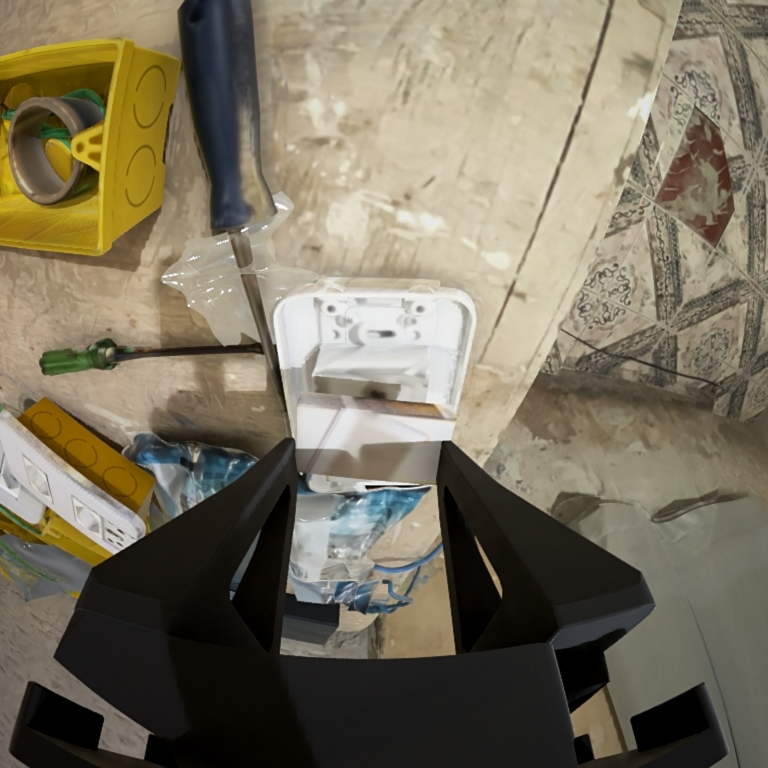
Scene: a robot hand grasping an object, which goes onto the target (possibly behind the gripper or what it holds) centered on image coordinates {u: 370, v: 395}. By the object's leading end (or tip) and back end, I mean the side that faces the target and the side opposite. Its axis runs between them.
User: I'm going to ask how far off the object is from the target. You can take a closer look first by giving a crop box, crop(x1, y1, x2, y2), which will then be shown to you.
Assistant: crop(250, 240, 540, 530)
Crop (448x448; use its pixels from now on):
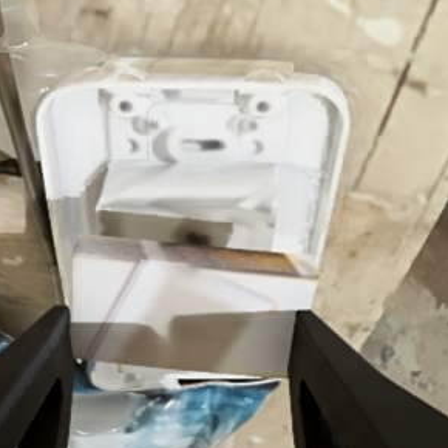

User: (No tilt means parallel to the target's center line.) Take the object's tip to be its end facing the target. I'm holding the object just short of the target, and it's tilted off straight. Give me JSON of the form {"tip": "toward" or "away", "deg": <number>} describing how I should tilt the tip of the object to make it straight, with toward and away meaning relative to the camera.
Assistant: {"tip": "toward", "deg": 13}

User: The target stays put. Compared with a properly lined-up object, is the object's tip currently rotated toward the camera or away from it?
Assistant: The tip is rotated 13° away from the camera.

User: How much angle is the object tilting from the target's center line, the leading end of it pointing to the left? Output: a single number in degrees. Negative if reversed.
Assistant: +1

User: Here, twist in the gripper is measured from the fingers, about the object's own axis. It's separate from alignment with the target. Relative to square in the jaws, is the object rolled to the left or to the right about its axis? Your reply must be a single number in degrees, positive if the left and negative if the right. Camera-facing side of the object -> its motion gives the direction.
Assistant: -6

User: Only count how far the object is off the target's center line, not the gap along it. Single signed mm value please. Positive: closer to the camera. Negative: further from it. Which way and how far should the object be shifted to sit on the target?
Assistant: -12

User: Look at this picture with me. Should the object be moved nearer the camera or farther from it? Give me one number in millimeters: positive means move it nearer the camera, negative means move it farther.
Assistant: -12 mm

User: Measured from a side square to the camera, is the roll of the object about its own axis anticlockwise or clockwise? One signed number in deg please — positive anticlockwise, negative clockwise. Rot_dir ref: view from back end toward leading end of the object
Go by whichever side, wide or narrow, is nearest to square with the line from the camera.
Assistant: -7

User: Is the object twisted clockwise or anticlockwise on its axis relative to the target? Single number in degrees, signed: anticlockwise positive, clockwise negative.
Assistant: -6

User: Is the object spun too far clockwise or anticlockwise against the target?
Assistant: clockwise
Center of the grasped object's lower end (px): [187, 303]
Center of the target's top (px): [185, 240]
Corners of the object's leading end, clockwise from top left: [76, 231], [312, 255], [284, 363], [73, 345]
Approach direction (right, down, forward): [-0.02, -0.63, 0.78]
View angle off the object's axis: 34 deg
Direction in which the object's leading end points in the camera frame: [-0.04, -0.44, 0.90]
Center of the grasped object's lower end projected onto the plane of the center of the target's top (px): [188, 203]
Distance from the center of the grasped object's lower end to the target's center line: 12 mm
